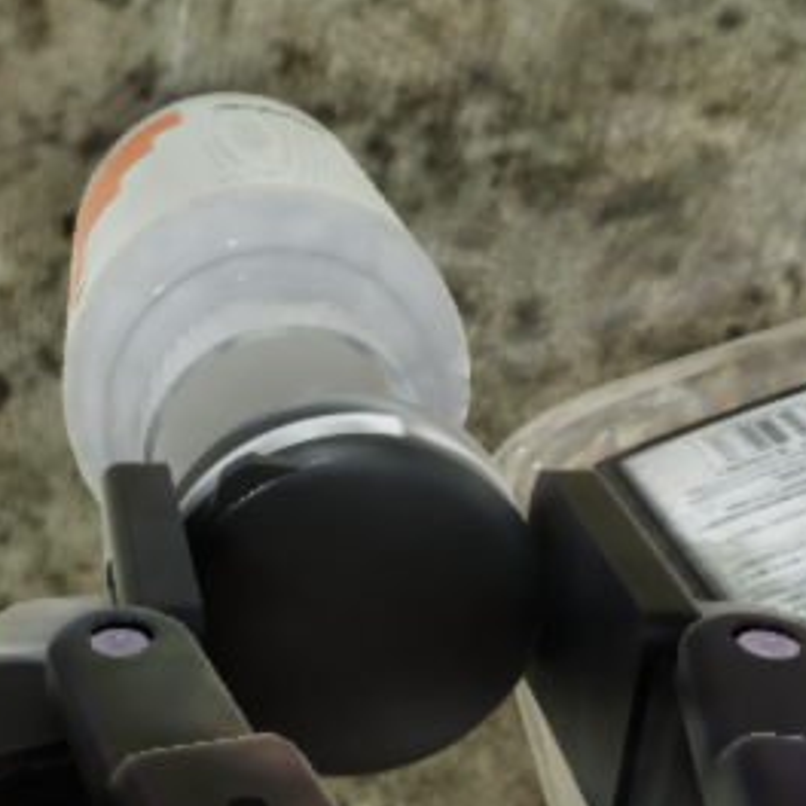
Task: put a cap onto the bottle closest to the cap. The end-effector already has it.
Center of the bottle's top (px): (285, 465)
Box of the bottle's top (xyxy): [141, 324, 430, 595]
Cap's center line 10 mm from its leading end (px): (346, 607)
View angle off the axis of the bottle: 21.8°
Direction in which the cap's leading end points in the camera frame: [-0.01, -0.52, 0.85]
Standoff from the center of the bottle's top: 5.1 mm
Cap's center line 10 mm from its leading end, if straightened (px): (346, 599)
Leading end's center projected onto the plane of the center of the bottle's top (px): (328, 541)
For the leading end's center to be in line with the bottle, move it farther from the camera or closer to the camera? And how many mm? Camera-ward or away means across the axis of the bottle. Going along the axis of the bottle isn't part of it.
Closer, 10.3 mm
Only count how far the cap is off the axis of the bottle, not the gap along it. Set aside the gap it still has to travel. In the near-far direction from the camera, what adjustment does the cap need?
Move it nearer the camera.
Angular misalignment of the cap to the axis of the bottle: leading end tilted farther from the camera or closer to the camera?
Closer
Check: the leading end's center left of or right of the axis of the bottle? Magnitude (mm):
Right, 2.1 mm
